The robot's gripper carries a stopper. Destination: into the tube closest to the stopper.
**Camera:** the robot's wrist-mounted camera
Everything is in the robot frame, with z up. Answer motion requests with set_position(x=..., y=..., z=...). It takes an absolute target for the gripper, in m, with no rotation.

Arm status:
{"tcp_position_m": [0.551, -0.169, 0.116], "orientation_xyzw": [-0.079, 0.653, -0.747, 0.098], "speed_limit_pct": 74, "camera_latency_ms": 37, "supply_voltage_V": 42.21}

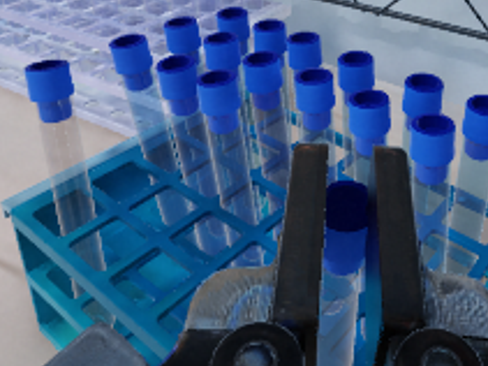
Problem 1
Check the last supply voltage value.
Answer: 42.21 V

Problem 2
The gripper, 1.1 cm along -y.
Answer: set_position(x=0.551, y=-0.180, z=0.116)

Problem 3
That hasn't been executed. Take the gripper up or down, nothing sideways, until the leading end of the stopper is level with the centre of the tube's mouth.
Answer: set_position(x=0.551, y=-0.169, z=0.114)
